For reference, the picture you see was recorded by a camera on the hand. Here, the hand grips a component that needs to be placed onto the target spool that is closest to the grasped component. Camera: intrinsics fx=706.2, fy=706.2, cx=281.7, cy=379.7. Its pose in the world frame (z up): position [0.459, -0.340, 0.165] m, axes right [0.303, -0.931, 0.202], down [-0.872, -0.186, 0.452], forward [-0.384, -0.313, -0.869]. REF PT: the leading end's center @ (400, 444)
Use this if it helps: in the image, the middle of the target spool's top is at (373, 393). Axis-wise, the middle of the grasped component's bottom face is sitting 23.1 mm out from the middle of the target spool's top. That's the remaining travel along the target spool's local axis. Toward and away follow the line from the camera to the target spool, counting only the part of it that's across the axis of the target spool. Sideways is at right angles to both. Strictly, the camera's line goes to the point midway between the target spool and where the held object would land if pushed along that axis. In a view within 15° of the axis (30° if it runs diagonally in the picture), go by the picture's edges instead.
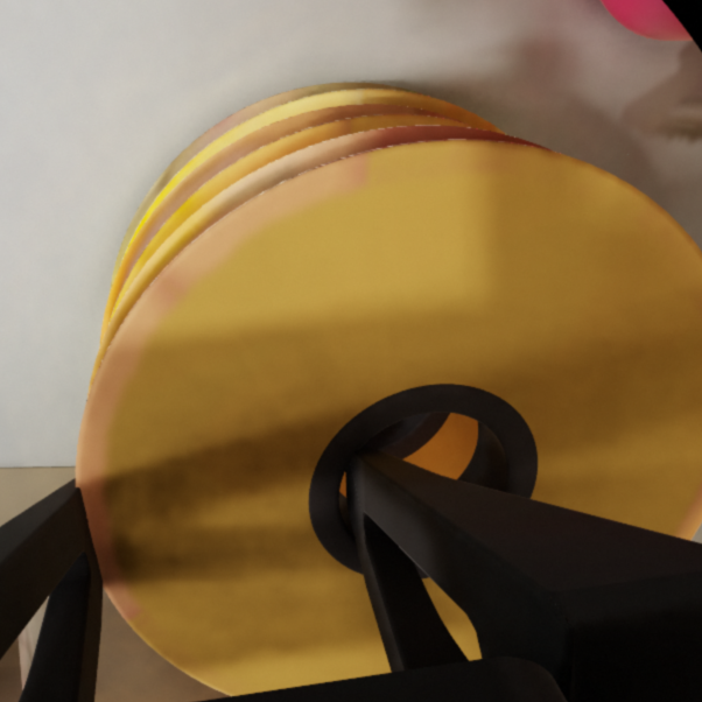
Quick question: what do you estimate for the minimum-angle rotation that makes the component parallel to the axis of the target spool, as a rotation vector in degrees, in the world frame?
[3, 0, 0]
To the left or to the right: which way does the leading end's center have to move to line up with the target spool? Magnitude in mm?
Right, 1.0 mm
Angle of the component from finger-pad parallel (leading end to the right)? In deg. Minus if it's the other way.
-2
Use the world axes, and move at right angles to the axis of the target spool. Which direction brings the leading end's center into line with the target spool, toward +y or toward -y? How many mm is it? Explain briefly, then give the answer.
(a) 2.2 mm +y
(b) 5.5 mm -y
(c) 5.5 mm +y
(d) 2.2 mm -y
Move to the right ≈ 1.0 mm, along [0.77, -0.64, 0.00]
Move away from the viewer ≈ 2.0 mm, along [-0.64, -0.77, 0.00]
y: 1.0 × -0.64 + 2.0 × -0.77 = -2.2 mm
Answer: d
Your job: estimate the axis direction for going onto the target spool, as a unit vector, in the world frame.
[0.00, 0.00, -1.00]
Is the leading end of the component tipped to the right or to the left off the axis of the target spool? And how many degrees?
Right, 2°
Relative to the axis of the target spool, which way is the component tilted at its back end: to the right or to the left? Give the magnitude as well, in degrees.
Left, 2°
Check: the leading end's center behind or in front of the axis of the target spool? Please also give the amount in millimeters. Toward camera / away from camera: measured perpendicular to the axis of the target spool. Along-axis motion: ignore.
In front, 2.0 mm
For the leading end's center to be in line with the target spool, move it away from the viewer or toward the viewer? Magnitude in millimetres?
Away, 2.0 mm
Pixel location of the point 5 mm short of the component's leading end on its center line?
(408, 457)
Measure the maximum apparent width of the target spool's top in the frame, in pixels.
539 px
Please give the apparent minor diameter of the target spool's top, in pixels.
451 px
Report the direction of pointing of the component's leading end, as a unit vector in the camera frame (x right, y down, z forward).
[-0.15, -0.45, 0.88]
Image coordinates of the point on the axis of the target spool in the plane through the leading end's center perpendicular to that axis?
(409, 447)
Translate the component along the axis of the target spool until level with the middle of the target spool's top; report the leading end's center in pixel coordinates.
(365, 390)
